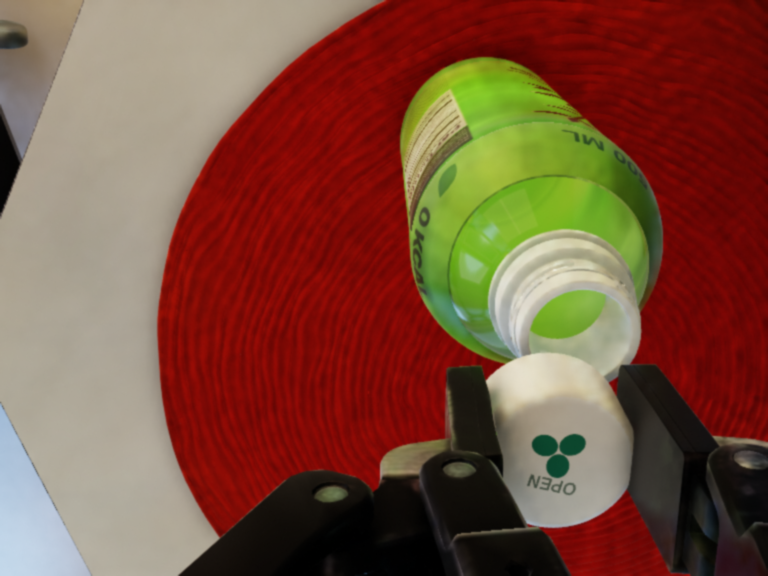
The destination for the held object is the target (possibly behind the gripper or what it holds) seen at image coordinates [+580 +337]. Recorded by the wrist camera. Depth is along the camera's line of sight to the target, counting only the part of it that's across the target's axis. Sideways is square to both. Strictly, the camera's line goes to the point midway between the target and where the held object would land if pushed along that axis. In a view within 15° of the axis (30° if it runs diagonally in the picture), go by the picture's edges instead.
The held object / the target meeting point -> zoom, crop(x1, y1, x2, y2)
crop(290, 130, 730, 570)
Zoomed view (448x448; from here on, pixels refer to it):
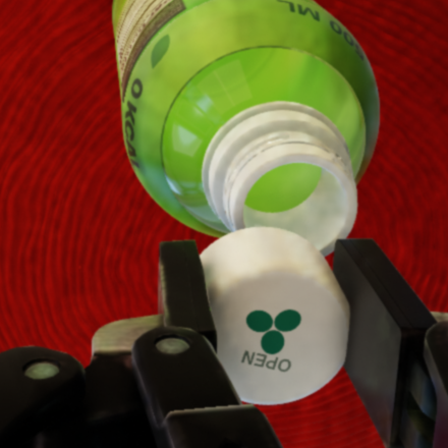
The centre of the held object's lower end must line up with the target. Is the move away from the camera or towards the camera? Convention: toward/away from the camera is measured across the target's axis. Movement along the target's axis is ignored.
towards
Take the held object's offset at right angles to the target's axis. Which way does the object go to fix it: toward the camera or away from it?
Toward the camera, 11.2 mm.
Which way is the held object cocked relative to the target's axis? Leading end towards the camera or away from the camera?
away
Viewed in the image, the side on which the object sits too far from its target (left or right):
Left
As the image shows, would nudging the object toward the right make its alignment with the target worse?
No
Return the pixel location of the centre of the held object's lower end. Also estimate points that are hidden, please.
[257, 293]
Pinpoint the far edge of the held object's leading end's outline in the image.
[282, 353]
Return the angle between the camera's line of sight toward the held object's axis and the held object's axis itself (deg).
29 degrees
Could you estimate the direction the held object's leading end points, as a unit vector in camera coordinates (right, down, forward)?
[0.01, -0.33, 0.95]
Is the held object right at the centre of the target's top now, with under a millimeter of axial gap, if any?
no
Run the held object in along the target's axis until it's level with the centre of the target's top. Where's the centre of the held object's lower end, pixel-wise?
[252, 279]
